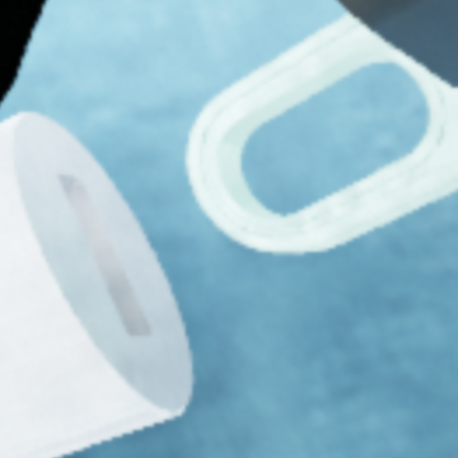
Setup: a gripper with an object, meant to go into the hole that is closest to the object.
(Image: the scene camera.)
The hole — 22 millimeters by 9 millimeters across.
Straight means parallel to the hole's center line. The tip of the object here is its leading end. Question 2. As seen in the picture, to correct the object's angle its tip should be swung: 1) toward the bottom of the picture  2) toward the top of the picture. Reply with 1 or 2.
2

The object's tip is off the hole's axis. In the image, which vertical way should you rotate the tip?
Up

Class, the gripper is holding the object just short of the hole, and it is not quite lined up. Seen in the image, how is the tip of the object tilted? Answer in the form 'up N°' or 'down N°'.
down 4.2°

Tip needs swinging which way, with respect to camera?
Toward the camera.

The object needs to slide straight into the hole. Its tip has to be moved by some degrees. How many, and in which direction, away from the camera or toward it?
9.1 degrees, toward the camera.

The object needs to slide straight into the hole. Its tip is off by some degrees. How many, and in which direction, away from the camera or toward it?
9.1 degrees, away from the camera.
